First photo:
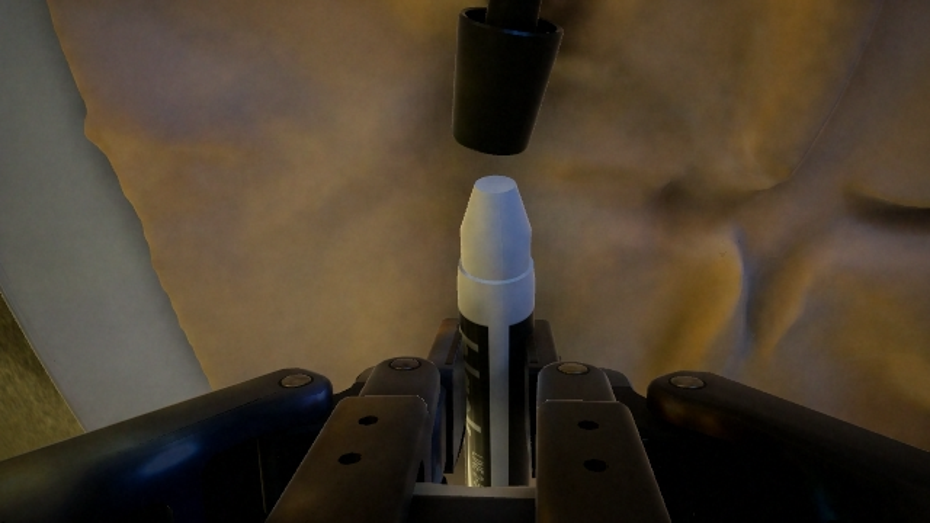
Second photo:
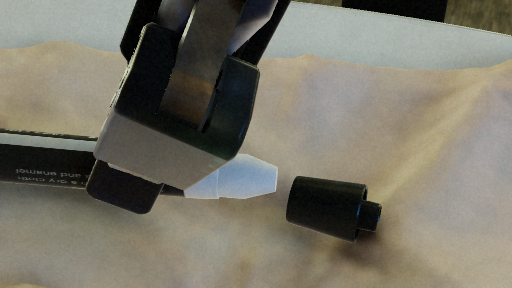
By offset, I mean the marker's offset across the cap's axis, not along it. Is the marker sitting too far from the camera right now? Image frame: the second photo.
No
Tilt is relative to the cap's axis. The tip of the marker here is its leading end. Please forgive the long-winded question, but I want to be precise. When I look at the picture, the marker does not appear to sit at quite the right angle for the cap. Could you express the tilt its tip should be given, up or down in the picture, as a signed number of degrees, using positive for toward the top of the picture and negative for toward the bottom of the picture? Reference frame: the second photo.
-7°
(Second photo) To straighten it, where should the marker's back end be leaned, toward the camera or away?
It should be leaned away from the camera.
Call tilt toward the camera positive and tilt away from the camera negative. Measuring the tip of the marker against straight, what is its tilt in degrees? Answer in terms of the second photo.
-8°
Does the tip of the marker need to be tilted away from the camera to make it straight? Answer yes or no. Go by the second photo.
no
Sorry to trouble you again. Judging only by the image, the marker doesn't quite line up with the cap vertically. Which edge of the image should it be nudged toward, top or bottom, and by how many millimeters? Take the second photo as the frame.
Bottom, 5.1 mm
